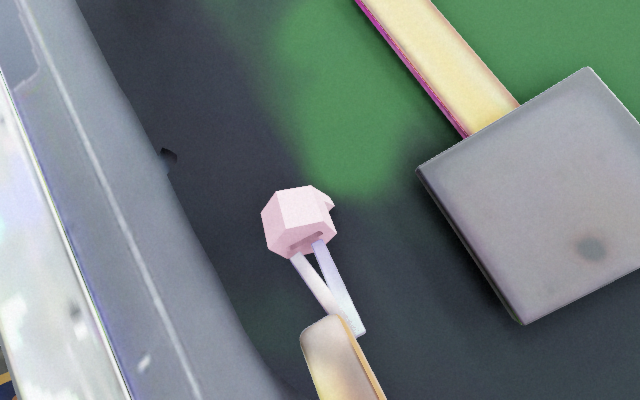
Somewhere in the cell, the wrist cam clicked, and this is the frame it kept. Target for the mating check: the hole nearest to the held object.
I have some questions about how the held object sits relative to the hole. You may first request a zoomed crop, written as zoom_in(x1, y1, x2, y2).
zoom_in(200, 200, 400, 400)
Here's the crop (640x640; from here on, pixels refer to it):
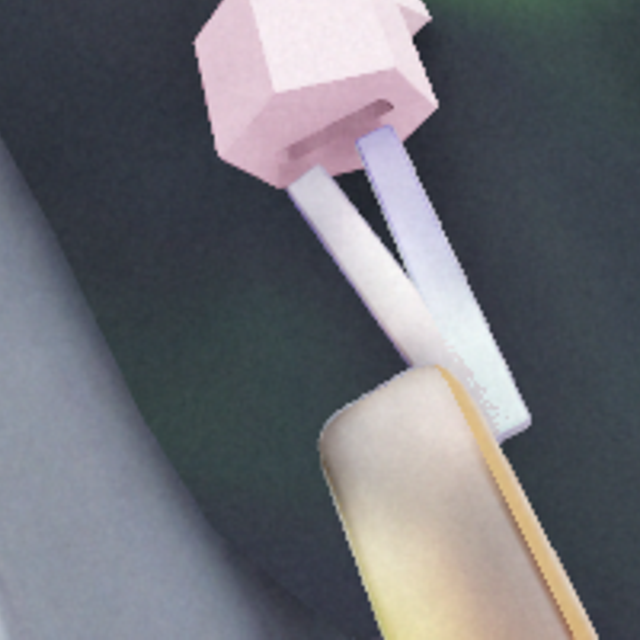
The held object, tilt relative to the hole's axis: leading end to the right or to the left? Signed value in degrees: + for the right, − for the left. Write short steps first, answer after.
Leading end at [338, 153]
50 mm back along its center line: [523, 528]
If it were straight, that would be at [465, 568]
The difference has a component of 65.5 px to the right
At about 9.88 px/mm, that's 65.5 / 9.88 = 6.6 mm
Its tail end leans asin(6.6 / 50) = 8° that way, so its leading end points to the left
Final answer: -8
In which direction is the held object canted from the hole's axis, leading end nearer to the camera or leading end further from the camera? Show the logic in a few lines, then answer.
If it were straight, the held object would be seen about 64° from end-on
It's seen about 55° from end-on
Its tail end leans 64 - 55 = 9° nearer to the camera, so its leading end points further from the camera
Final answer: Further
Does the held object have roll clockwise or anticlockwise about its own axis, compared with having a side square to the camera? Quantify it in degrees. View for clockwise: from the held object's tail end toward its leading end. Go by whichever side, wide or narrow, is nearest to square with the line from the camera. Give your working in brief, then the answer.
Across its leading end, its midline runs from [285, 183] to [392, 123]
Square to the camera, that would run from [283, 182] to [393, 125]
So it's rolled about 3° anticlockwise
Final answer: 3° anticlockwise
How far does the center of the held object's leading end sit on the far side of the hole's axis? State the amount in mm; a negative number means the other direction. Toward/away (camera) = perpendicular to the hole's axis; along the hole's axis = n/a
0.4
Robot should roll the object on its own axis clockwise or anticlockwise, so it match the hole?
anticlockwise
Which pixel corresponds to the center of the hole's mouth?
[332, 132]
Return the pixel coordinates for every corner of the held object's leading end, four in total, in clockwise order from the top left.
[281, 178], [389, 118], [394, 129], [288, 188]
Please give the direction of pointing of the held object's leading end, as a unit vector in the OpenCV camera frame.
[-0.40, -0.61, 0.68]
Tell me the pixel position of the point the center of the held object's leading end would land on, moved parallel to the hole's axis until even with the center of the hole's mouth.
[332, 133]
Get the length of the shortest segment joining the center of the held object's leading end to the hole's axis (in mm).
0.4
